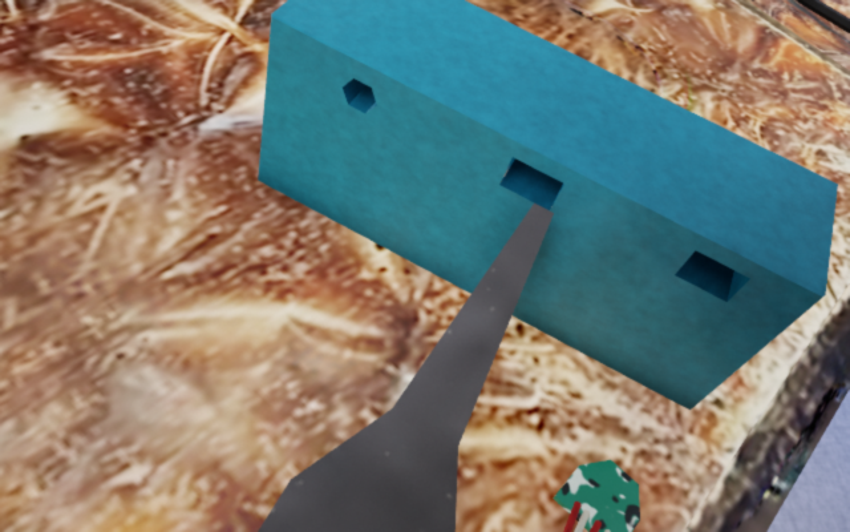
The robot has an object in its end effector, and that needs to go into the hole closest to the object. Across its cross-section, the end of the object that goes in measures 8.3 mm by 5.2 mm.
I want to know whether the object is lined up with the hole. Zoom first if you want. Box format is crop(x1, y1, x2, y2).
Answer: crop(470, 110, 640, 280)
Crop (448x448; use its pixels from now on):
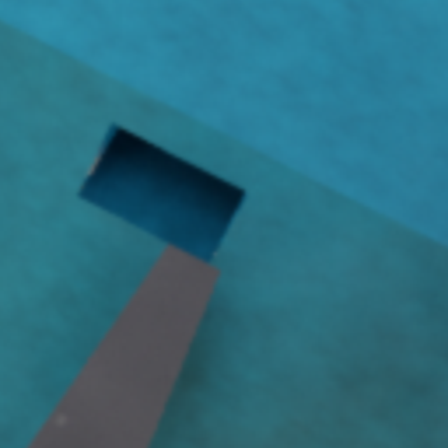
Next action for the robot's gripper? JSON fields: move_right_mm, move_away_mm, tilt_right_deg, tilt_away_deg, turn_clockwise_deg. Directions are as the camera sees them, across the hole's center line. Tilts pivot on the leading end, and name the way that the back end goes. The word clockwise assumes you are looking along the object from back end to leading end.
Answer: {"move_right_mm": -4.2, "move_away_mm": 0.2, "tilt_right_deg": 1, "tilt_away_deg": -5, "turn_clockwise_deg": 1}
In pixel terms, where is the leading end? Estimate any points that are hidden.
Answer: (183, 279)
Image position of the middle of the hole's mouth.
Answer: (161, 194)
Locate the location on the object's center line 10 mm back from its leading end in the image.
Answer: (129, 379)
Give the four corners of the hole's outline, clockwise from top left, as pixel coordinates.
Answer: (111, 122), (249, 193), (209, 263), (77, 196)
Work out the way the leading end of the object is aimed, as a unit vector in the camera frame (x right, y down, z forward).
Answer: [0.45, -0.71, 0.55]
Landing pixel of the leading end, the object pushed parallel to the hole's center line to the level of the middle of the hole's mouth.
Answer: (214, 219)
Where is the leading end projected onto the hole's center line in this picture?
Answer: (128, 253)
